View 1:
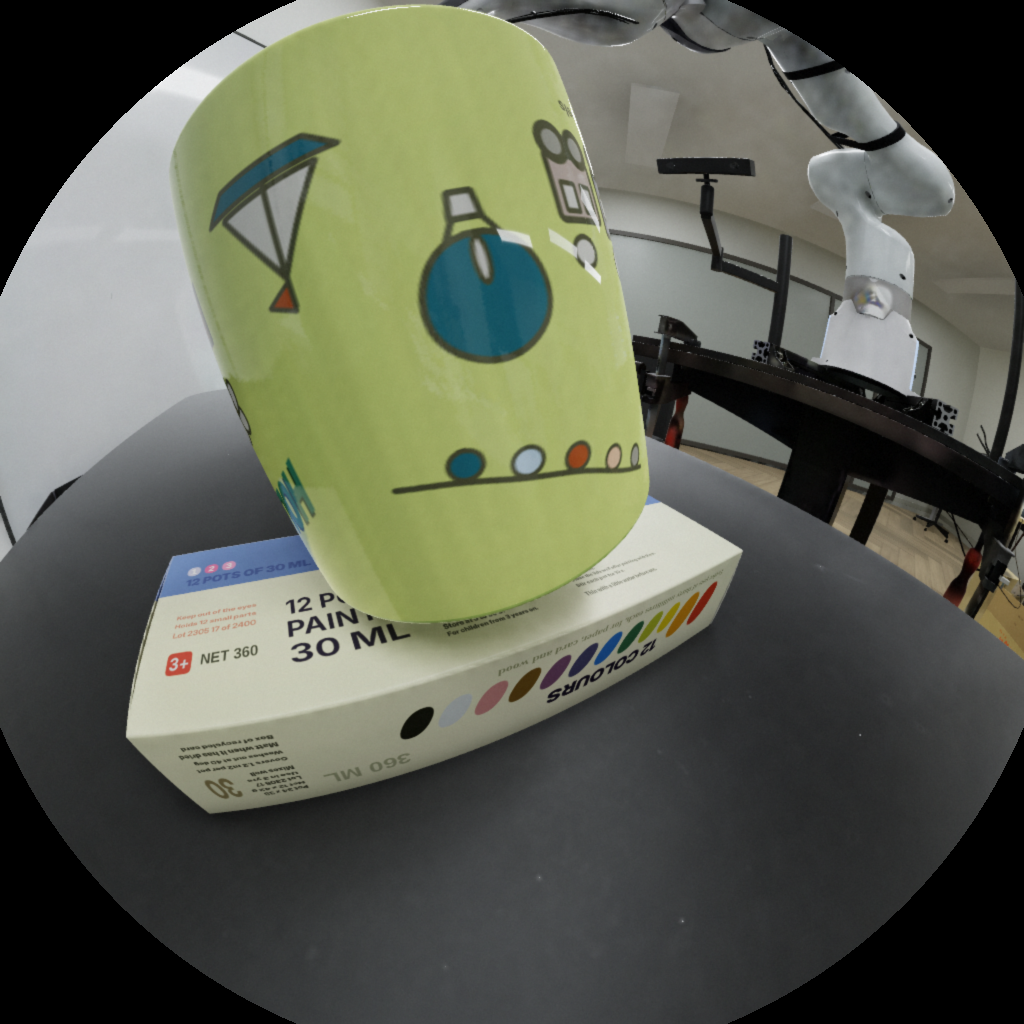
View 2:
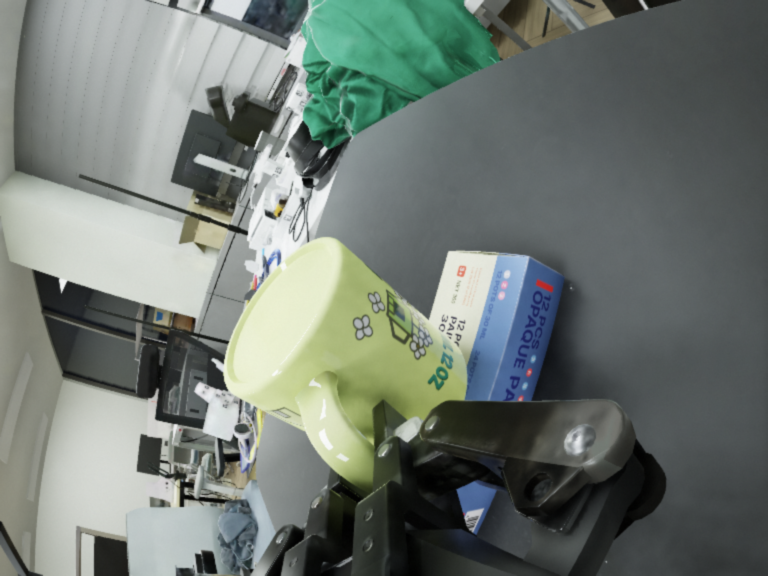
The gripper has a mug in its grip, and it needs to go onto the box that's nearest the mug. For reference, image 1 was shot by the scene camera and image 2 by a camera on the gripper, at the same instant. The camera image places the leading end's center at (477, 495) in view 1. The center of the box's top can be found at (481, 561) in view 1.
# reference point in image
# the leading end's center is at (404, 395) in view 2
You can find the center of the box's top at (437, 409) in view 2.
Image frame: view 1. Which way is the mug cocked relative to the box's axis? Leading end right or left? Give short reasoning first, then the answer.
Leading end at (477, 495)
50 mm back along its center line: (414, 301)
If it were straight, that would be at (495, 293)
The difference has a component of 77.8 px left
At about 4.53 px/mm, that's 77.8 / 4.53 = 17.2 mm
Its rear end leans asin(17.2 / 50) = 20° that way, so its leading end points right
Final answer: right

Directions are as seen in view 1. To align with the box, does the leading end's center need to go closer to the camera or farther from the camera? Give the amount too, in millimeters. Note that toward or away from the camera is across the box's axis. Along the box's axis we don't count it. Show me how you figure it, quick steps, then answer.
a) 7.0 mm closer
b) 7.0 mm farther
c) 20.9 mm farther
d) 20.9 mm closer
View 1: leading end at (477, 495), box at (481, 561)
View 2: leading end at (404, 395), box at (437, 409)
Let g be the gap along the axis, d the offset away from view 1's camera, and s the offset to the right in view 1
s ≈ -2.3 mm
In view 1 it looks 16.7 mm out along the axis: 0.83 g + 0.56 d + 0.01 s = 16.7
In view 2 it looks 20.4 mm out along the axis: 0.74 g - 0.45 d + 0.49 s = 20.4
Solving: g = 24.9 mm, d = -7.0 mm
Final answer: b

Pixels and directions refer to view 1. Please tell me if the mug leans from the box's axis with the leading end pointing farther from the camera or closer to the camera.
farther
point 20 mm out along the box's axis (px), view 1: (485, 501)
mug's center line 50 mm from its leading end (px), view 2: (344, 357)
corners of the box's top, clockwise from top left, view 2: (447, 249), (530, 253), (419, 570), (367, 509)
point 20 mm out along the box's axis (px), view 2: (412, 407)
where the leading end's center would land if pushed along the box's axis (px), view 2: (435, 399)
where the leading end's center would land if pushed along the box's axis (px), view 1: (472, 574)

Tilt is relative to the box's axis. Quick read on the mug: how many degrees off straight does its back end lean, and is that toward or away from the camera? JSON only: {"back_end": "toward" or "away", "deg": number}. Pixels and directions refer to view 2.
{"back_end": "toward", "deg": 11}

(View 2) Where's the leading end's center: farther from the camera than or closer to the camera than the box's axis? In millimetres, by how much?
farther, 3.1 mm

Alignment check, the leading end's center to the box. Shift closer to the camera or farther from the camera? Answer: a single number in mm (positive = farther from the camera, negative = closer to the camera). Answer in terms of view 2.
-3.1
